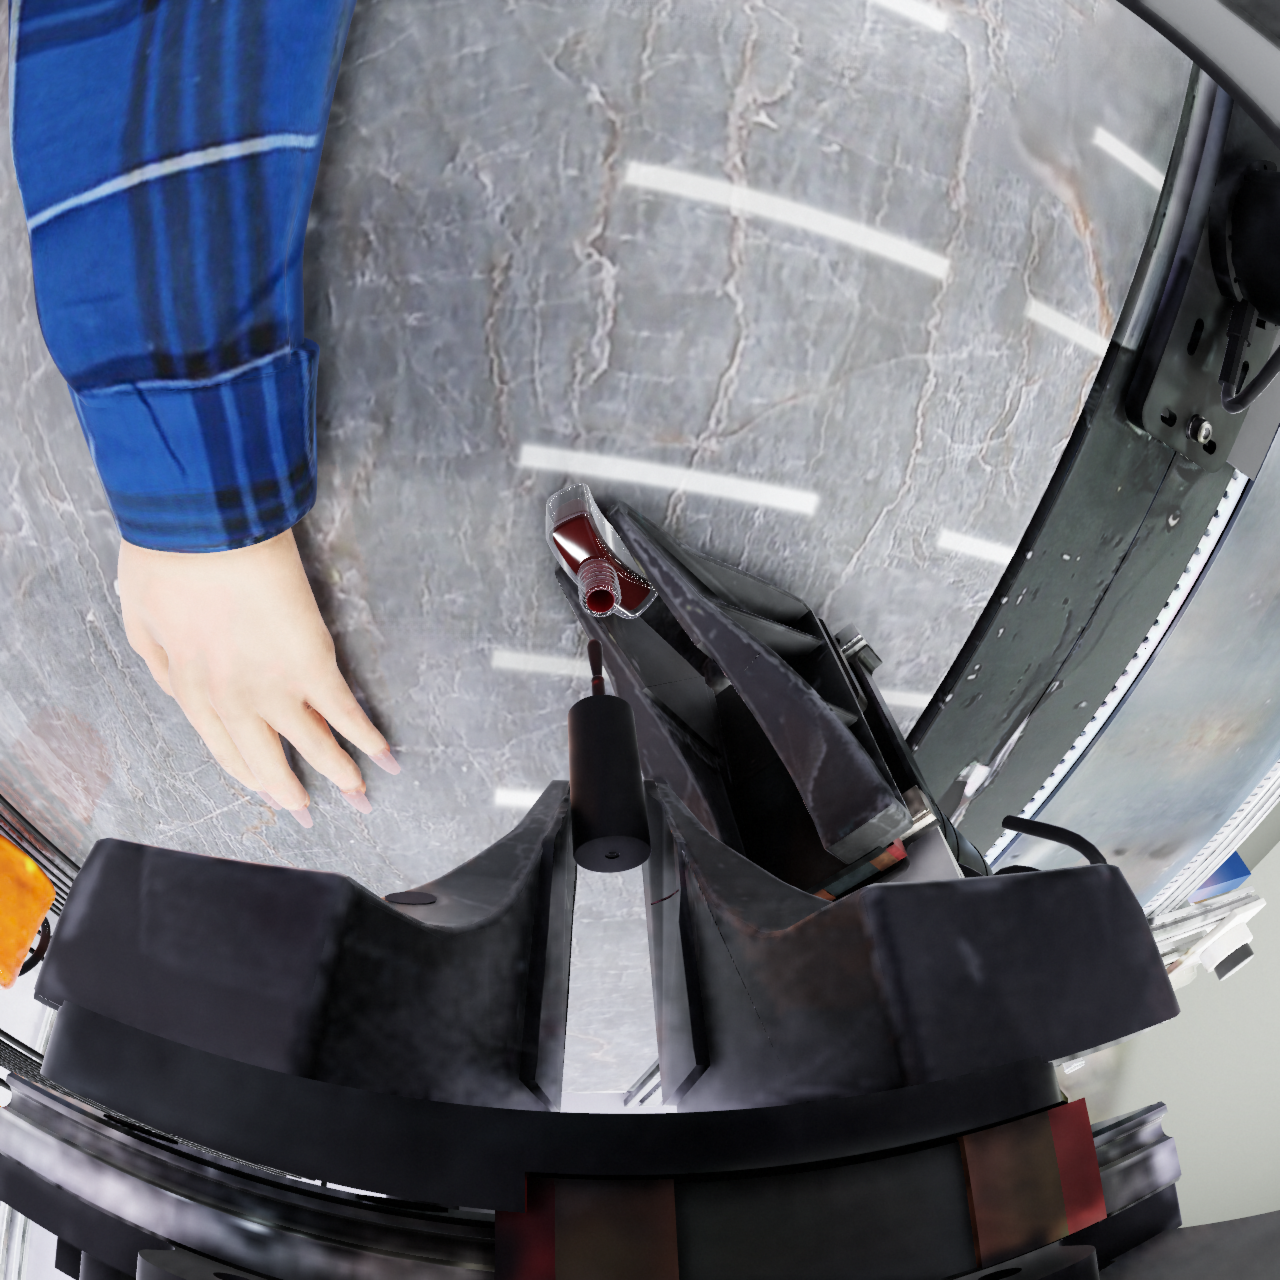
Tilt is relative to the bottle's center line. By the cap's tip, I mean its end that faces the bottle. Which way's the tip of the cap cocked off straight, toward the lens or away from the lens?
Toward

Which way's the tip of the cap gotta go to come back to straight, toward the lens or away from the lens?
Away

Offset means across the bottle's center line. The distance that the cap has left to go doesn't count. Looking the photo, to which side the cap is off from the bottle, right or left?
Left

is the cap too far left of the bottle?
yes

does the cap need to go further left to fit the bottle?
no
